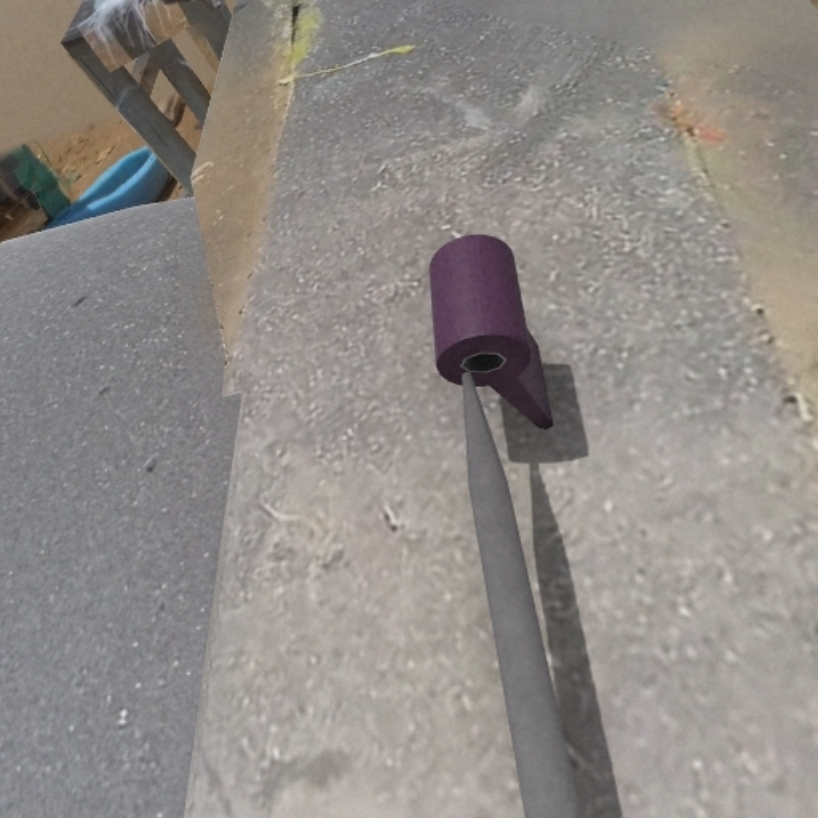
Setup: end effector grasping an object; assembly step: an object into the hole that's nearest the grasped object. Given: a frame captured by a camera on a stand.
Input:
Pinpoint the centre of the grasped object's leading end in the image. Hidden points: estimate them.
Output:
x=466, y=374
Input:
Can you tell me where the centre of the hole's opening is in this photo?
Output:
x=483, y=362
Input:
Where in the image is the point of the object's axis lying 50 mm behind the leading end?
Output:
x=513, y=617
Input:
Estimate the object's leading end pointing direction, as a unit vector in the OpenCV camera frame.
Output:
[-0.13, -0.93, 0.34]
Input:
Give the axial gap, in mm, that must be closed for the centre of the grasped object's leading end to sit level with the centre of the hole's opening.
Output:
1 mm
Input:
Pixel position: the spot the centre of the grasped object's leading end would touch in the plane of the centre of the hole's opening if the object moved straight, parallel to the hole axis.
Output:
x=465, y=368
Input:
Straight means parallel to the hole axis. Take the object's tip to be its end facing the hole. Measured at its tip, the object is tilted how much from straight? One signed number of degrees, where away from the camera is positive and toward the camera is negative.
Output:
-8.7°
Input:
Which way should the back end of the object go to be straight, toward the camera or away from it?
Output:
Toward the camera, by 8.7°.
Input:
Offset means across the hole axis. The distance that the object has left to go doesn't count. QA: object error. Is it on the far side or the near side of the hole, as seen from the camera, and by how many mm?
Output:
Far side, 1 mm
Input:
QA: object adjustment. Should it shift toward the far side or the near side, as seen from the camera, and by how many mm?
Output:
Near side, 1 mm
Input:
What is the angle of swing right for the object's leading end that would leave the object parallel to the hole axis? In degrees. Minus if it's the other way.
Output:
4.3
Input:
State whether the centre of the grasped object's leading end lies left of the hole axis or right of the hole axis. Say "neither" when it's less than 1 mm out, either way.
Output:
left
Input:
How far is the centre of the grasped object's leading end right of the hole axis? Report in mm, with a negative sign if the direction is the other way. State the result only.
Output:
-4
